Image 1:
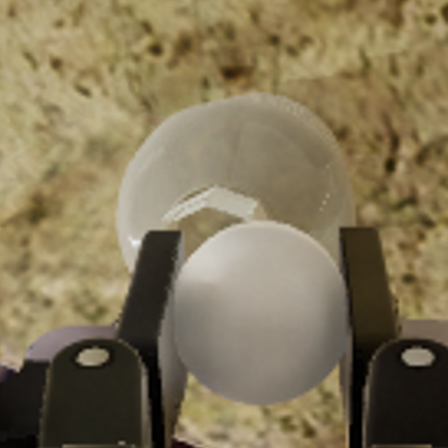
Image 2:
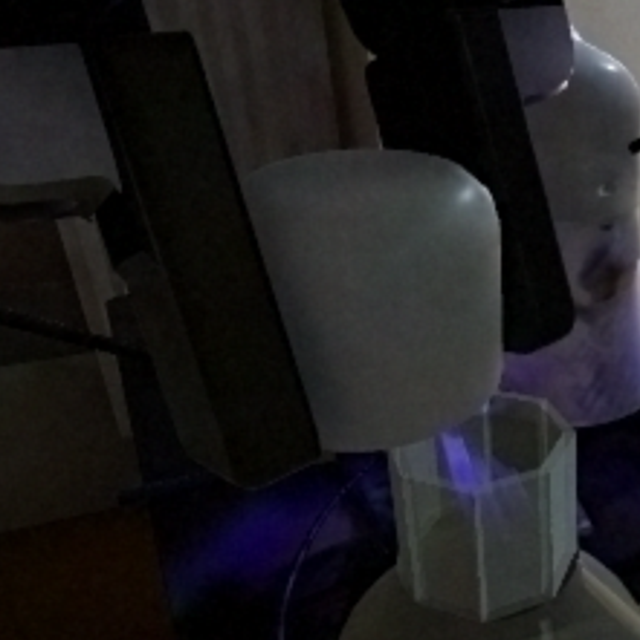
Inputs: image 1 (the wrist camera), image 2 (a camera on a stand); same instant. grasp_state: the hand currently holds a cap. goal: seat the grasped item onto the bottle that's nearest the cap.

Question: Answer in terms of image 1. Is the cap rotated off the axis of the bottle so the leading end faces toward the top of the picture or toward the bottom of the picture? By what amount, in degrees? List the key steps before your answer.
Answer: Leading end at (262,303)
20 mm back along its center line: (259,319)
If it were straight, that would be at (255,335)
The difference has a component of 16.0 px toward the top of the picture
At about 6.36 px/mm, that's 16.0 / 6.36 = 2.5 mm
Its back end leans asin(2.5 / 20) = 7° that way, so its leading end points toward the bottom of the picture
Answer: 7° down

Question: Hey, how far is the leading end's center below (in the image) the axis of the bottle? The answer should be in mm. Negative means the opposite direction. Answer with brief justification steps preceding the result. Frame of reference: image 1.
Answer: Leading end at (262,303), bottle at (210,260)
Gap along the axis ≈ 10.5 mm
Pushed straight on, it lands at (265,289)
Its miss has a component of 28.1 px toward the bottom of the picture
Scale that way ≈ 5.31 px/mm
Offset = 28.1 / 5.31 = 5.3 mm
Answer: 5.3
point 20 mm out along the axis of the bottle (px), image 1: (197,284)
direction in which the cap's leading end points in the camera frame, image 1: [0.05, 0.04, 1.00]
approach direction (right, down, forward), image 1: [0.07, -0.08, 0.99]
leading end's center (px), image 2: (375,370)
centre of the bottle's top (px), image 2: (480,434)
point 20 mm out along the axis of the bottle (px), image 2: (469,281)
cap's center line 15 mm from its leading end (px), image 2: (364,250)
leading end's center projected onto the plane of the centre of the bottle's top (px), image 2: (386,448)

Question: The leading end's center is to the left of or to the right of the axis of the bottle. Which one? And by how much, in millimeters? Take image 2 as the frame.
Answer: 11.4 mm left

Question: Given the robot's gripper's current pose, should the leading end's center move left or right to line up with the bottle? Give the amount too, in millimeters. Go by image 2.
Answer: 11.4 mm right
